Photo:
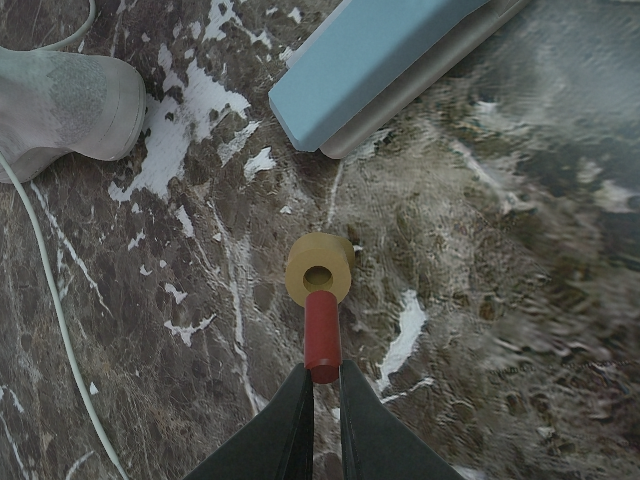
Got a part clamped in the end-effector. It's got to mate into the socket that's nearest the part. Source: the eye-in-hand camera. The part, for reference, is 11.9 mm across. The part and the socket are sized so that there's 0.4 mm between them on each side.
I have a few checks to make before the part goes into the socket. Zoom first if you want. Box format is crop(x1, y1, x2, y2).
crop(220, 230, 400, 410)
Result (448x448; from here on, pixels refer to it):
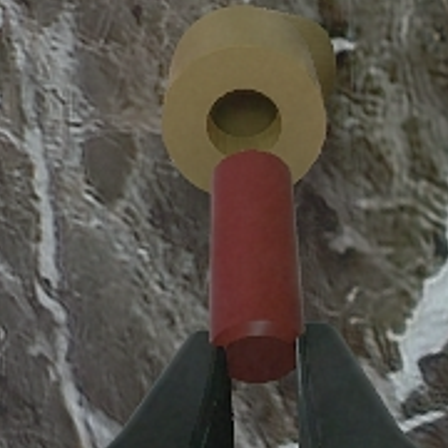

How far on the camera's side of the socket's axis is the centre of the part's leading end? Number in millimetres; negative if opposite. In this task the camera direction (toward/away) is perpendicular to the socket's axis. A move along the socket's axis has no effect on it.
+0.2

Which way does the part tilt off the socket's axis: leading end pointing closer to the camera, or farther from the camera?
Closer

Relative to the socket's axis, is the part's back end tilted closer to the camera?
No

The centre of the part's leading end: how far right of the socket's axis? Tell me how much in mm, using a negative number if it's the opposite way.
+0.8

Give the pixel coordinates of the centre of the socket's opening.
(244, 124)

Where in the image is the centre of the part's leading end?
(251, 174)

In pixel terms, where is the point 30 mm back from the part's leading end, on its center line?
(257, 346)

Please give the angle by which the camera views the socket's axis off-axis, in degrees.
20 degrees

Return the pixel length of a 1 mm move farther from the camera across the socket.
5.6

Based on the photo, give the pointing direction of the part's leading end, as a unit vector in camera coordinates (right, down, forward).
[-0.02, -0.58, 0.81]

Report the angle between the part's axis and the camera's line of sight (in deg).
44 degrees

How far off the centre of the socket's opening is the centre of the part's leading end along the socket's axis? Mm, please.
21.6 mm

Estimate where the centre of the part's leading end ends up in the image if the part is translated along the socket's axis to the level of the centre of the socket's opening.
(248, 123)
